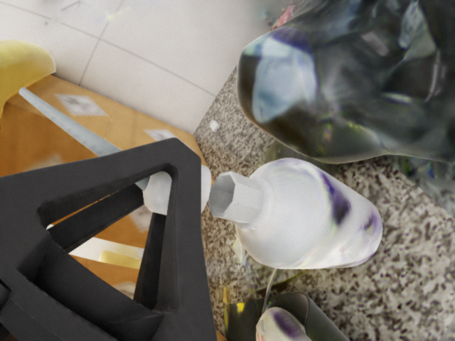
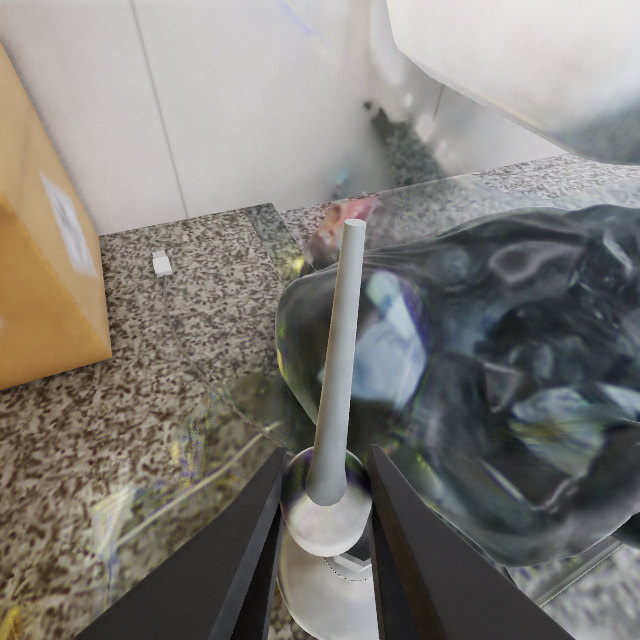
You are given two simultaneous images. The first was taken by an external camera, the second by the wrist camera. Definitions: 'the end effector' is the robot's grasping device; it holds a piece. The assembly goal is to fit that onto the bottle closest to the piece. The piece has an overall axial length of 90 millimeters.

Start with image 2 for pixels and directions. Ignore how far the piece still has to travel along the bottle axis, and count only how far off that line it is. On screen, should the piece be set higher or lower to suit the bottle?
lower
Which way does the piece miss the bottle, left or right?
left
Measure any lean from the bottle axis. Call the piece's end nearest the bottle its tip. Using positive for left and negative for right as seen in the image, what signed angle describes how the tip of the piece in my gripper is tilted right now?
-3.9°
